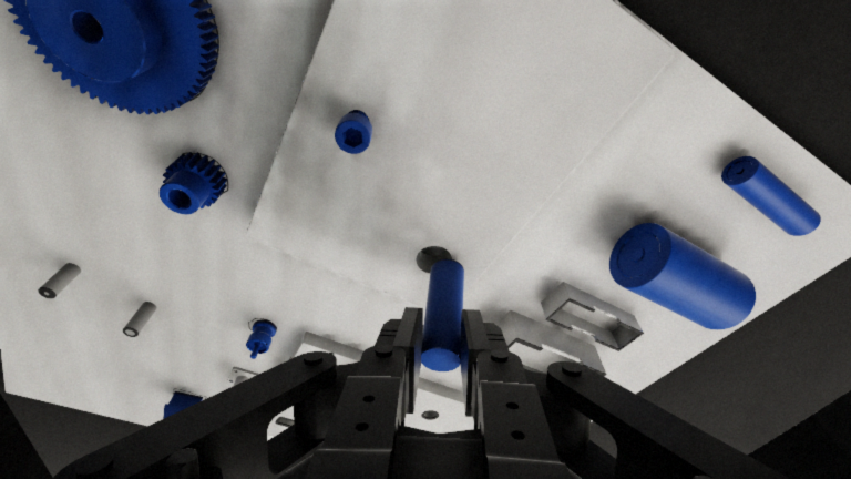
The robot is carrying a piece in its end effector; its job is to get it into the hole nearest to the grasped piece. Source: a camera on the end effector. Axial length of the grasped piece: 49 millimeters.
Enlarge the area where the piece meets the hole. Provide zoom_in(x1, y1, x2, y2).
zoom_in(380, 230, 560, 410)
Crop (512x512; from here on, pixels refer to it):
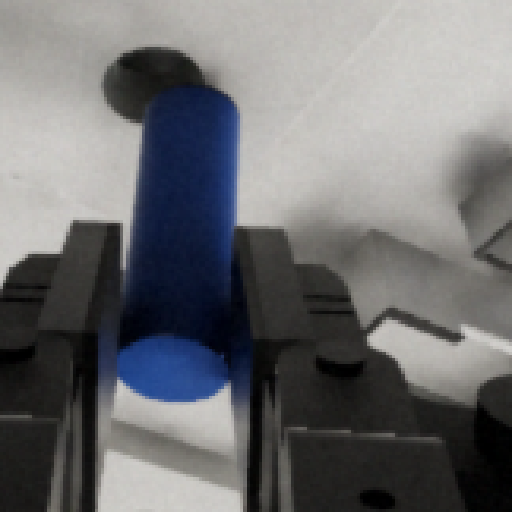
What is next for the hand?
Swing the piece's back end 6° right and 3° towards the camera, pivoting on its leading end. Move the piece 6.2 mm left and 4.5 mm towards the camera. Then guide it straight in.
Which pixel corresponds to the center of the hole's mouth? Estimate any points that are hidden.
(153, 87)
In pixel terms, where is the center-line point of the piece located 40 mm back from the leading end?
(176, 315)
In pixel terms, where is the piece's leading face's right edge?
(240, 117)
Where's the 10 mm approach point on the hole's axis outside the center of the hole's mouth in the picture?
(154, 127)
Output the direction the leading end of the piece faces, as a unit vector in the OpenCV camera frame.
[0.10, -0.64, 0.76]
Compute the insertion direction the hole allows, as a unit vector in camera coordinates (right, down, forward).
[0.00, -0.60, 0.80]
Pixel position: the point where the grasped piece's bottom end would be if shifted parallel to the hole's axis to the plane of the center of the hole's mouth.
(191, 106)
